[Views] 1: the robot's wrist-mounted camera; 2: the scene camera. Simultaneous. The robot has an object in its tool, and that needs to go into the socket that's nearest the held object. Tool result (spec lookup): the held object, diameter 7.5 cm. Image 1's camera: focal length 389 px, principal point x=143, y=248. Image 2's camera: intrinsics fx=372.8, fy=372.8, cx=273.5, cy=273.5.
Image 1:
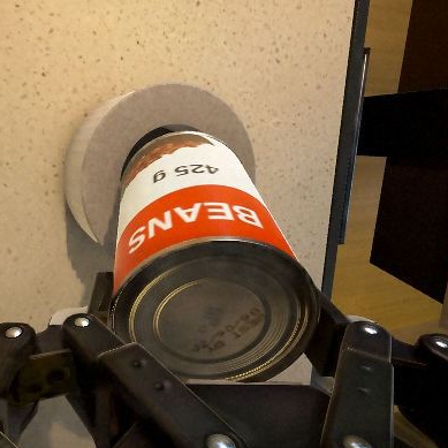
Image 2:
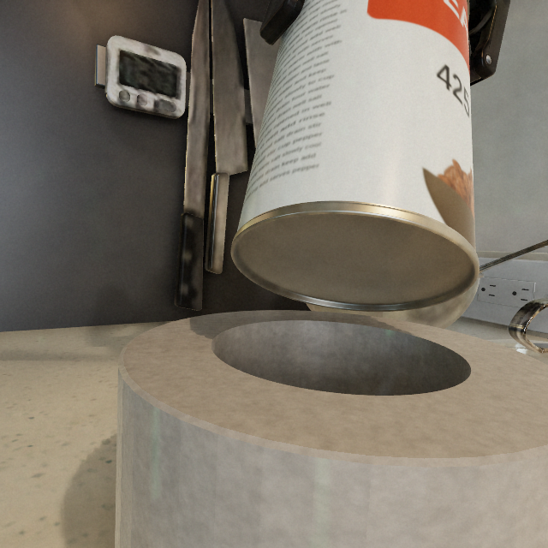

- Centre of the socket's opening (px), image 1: x=175, y=185
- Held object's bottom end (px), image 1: x=183, y=193
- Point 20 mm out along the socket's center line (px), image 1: x=189, y=188
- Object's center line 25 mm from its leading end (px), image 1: x=187, y=213
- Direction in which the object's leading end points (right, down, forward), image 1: [-0.01, -0.55, 0.84]
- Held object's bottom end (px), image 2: x=345, y=275
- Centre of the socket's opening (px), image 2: x=334, y=346
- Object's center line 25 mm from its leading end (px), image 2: x=352, y=208
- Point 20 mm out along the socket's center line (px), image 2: x=338, y=282
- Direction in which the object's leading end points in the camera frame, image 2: [-0.16, 0.92, -0.36]
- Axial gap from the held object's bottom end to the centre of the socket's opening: 22 mm
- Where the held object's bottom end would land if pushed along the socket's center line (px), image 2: x=341, y=342
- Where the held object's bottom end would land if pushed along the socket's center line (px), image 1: x=168, y=189
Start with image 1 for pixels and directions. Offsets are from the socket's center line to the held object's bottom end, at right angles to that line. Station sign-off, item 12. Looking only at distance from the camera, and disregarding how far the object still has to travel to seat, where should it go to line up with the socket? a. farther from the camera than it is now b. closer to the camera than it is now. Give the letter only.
a
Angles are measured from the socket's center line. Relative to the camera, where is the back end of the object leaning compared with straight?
Toward the camera
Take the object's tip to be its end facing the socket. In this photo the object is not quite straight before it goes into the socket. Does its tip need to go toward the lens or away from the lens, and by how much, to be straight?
Toward the lens, 14.7°
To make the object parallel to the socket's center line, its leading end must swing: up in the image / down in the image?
Down
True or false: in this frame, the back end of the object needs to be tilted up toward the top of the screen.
True
